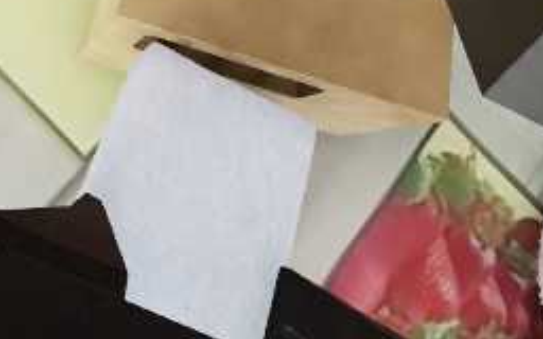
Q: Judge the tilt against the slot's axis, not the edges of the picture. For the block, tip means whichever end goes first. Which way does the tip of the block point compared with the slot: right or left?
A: Right

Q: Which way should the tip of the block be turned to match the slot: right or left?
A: Left

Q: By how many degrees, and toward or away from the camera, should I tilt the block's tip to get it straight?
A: 13 degrees, toward the camera.

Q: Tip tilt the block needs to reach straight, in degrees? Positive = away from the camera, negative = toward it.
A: -13°

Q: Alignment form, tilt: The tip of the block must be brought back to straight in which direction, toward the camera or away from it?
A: The tip must be brought back 13° toward the camera.
